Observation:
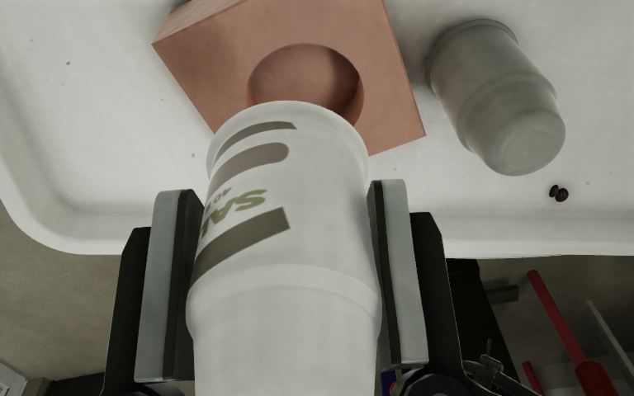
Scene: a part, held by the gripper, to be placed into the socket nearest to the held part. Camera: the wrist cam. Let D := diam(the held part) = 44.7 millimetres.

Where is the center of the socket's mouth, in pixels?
(305, 100)
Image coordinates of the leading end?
(288, 166)
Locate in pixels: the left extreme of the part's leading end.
(209, 167)
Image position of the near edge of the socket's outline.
(304, 42)
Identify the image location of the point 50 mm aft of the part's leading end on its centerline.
(286, 326)
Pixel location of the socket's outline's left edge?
(245, 101)
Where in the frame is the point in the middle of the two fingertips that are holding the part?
(284, 195)
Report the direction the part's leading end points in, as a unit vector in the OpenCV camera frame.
[-0.04, -0.69, 0.72]
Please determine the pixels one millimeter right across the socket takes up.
2.4
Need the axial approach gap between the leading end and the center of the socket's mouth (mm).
65.7 mm
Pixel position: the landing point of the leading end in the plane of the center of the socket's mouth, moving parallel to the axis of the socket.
(289, 63)
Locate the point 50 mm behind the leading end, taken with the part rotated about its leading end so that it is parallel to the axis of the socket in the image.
(286, 322)
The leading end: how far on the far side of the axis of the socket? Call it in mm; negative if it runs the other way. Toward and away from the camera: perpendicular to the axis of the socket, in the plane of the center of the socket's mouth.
-16.3
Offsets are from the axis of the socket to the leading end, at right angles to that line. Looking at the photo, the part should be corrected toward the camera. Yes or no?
No
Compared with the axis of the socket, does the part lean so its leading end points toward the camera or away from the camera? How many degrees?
toward, 1.7°
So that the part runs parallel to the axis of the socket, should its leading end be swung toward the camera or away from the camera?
away
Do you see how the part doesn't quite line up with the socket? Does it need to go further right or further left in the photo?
It needs to go further right.
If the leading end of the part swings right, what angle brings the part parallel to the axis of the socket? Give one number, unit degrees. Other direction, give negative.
0.0
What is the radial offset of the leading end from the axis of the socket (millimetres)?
17.4 mm
